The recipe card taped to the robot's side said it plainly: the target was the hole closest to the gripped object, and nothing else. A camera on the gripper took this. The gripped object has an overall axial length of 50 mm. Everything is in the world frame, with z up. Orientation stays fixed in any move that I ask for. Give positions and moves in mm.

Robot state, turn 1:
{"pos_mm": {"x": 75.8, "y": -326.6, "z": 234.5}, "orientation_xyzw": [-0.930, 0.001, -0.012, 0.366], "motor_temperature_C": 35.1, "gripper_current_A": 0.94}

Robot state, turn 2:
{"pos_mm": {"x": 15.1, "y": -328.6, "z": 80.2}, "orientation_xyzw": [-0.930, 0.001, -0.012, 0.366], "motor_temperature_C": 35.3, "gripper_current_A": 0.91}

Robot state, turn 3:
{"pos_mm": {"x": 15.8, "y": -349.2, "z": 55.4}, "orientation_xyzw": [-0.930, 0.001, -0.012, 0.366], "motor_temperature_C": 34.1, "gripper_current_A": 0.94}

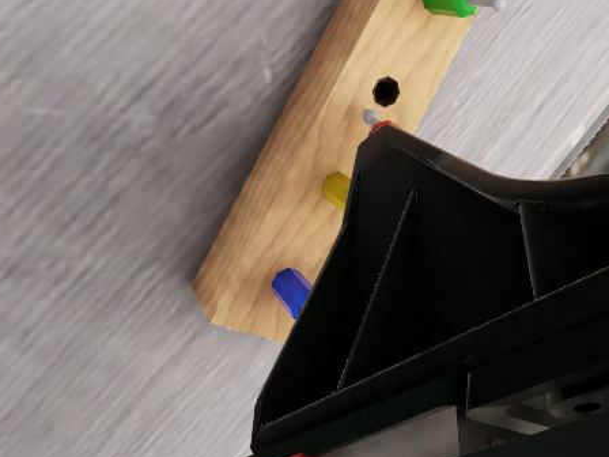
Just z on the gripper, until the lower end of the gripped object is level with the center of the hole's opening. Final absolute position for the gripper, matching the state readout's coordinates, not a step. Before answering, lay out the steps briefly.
Now at {"x": 15.8, "y": -349.2, "z": 55.4}
Move by {"x": 0.0, "y": 0.0, "z": -2.3}
x: 15.8 + 0.0 = 15.8
y: -349.2 + 0.0 = -349.2
z: 55.4 - 2.3 = 53.1
So: {"x": 15.8, "y": -349.2, "z": 53.1}
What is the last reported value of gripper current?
0.94 A
